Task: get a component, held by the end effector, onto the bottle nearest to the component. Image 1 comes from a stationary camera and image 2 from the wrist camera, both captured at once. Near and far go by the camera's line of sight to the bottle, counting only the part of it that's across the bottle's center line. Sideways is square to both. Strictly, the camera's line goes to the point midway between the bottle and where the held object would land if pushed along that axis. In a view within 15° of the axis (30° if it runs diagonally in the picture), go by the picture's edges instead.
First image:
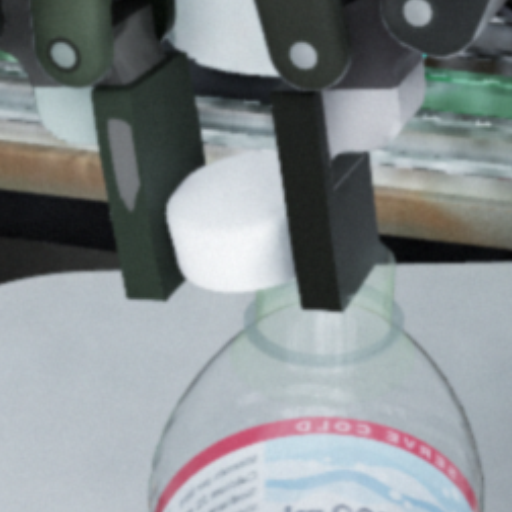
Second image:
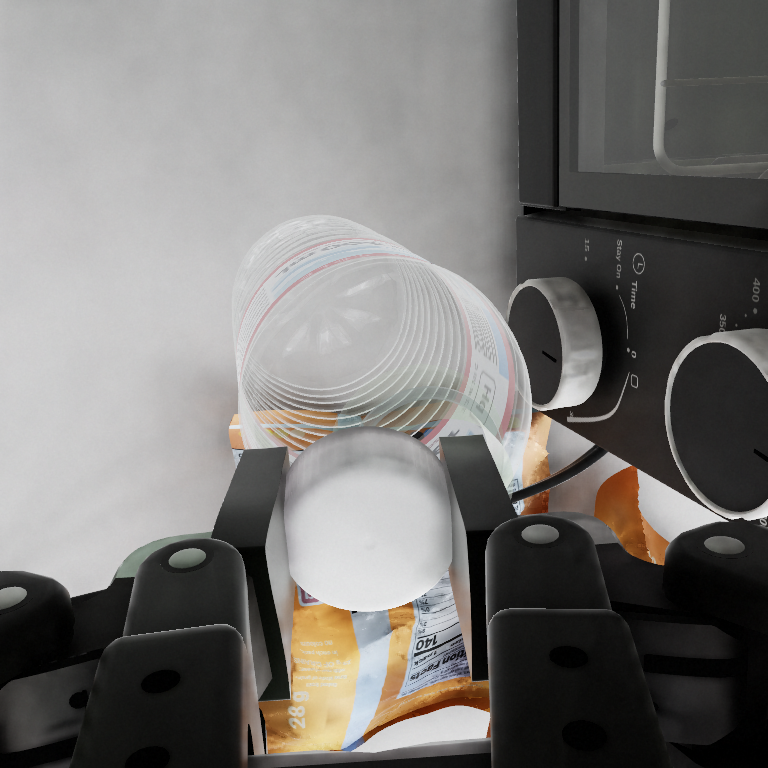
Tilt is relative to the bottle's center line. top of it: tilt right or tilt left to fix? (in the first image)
right

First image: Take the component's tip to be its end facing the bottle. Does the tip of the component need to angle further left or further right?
Further left

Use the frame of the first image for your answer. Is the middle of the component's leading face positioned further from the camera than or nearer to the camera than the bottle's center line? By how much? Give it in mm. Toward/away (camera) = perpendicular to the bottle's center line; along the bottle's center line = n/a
4.7 mm further

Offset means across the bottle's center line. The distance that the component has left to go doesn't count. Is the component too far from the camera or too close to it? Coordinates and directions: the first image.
Too far from the camera, by 4.7 mm.

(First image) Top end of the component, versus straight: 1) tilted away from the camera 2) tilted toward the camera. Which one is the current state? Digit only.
2

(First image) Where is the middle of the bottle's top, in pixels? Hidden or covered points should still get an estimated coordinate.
(324, 315)

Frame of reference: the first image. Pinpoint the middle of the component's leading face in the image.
(256, 243)

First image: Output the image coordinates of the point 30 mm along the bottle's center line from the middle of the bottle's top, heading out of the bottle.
(328, 160)

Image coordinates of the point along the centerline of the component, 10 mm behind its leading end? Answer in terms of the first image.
(245, 195)

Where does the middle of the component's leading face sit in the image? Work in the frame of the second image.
(366, 502)

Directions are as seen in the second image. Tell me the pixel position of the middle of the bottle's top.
(427, 465)

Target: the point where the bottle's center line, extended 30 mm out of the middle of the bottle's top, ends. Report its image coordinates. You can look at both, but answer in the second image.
(476, 541)

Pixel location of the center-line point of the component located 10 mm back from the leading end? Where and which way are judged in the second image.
(369, 539)

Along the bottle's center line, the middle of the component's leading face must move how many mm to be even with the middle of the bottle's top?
11.9 mm

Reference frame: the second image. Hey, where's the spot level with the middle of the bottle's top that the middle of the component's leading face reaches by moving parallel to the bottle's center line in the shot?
(355, 474)

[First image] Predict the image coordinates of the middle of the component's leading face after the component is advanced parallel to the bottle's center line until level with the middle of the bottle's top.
(257, 302)
